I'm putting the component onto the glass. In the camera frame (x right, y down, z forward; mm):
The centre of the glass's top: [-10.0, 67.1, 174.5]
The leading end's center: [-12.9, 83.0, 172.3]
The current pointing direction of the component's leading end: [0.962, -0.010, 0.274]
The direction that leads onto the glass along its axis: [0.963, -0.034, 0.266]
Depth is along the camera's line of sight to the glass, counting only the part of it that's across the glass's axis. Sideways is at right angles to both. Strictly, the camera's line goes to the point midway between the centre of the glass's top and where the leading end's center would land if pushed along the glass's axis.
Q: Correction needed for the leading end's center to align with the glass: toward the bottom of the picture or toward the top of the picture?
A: Up

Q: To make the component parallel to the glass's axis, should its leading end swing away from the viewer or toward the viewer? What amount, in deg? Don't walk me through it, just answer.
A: Toward, 1°

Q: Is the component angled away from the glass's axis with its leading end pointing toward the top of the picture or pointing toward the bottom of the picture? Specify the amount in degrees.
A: Down, 1°
